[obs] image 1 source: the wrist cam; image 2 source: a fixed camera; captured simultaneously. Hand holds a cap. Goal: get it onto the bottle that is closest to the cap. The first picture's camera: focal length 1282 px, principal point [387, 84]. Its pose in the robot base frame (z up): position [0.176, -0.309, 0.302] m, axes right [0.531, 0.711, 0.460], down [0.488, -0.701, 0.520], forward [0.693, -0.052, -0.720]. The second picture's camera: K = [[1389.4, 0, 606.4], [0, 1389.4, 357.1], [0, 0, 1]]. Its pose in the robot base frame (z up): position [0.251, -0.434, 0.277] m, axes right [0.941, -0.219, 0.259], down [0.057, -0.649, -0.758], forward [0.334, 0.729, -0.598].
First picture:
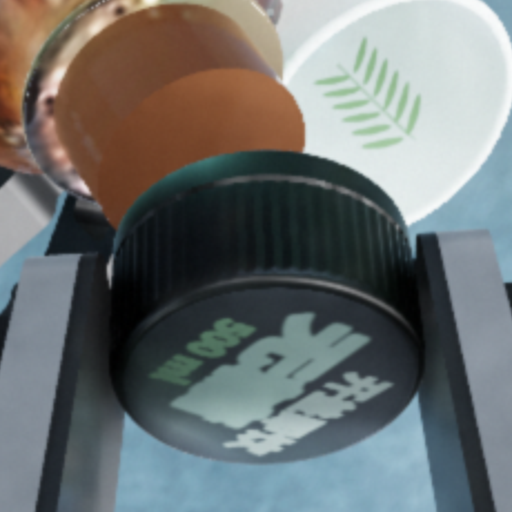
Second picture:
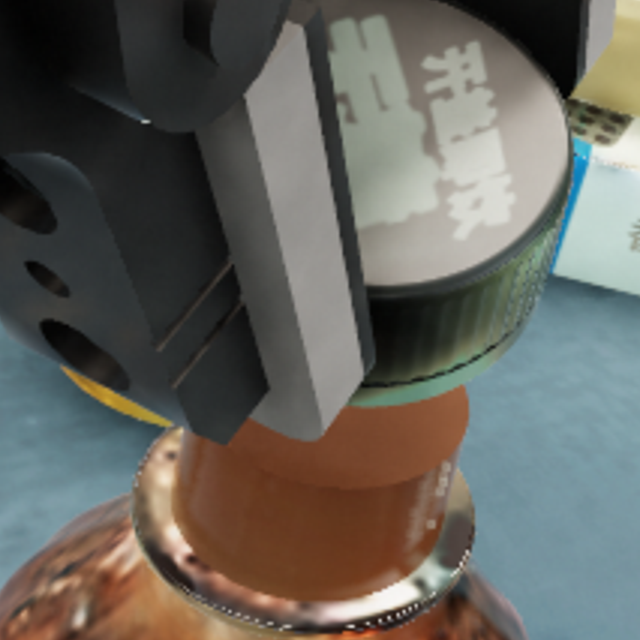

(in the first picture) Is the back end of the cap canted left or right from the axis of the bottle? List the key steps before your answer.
Leading end at [263, 254]
10 mm back along its center line: [265, 330]
If it were straight, that would be at [303, 316]
The difference has a component of 39.5 px left
At about 10.27 px/mm, that's 39.5 / 10.27 = 3.8 mm
Its back end leans asin(3.8 / 10) = 22° that way, so its leading end points right
=> Left
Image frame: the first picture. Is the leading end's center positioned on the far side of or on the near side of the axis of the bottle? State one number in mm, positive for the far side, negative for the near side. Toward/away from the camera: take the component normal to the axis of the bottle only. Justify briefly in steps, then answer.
The first picture: leading end at [263, 254], bottle at [205, 163]
The second picture: leading end at [365, 245], bottle at [334, 390]
Let g be the gap along the axis, d the offset away from the first picture's camera, and s the offset to the right in the first picture
s ≈ 0.1 mm
In the first picture it looks 11.2 mm out along the axis: 0.67 g + 0.74 d = 11.2
In the second picture it looks 0.3 mm across the axis (right is positive): 1.0 d + 0.1 s = 0.3
Solving: g = 16.4 mm, d = 0.3 mm
=> +0.3
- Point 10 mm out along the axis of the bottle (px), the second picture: [350, 305]
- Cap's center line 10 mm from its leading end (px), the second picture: [369, 175]
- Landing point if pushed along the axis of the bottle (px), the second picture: [337, 391]
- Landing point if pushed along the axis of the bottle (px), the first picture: [206, 164]
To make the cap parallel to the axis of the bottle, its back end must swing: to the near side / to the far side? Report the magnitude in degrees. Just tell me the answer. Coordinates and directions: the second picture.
22° to the far side
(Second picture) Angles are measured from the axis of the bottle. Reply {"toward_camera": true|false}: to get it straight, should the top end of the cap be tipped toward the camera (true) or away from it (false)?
{"toward_camera": false}
